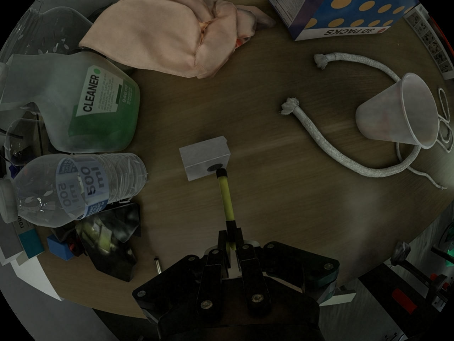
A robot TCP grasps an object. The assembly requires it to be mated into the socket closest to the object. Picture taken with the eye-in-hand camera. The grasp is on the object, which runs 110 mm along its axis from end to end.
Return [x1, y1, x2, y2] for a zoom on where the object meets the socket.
[170, 150, 270, 250]
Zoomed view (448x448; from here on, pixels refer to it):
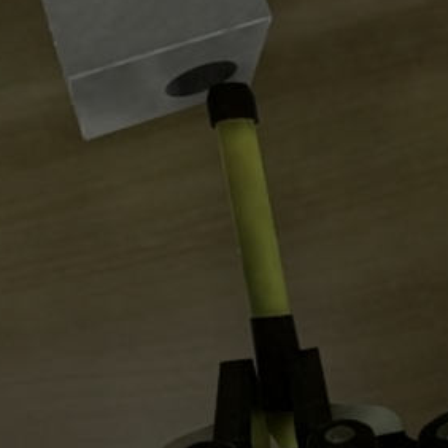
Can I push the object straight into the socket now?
Not yet. Swing the object's rear end 15.5 deg to the right, pivoting on its leading end. Shift the object 5 mm to the left and 3 mm toward the viewer. Then guide it straight in.
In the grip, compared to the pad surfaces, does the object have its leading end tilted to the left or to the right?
right
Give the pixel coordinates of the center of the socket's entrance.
[201, 79]
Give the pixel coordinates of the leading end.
[229, 88]
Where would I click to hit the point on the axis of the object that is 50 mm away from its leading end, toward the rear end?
[249, 303]
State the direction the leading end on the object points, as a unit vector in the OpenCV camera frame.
[-0.10, -0.96, 0.27]
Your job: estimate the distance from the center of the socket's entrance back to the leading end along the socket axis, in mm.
3 mm
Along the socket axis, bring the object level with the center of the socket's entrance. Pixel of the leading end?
[224, 75]
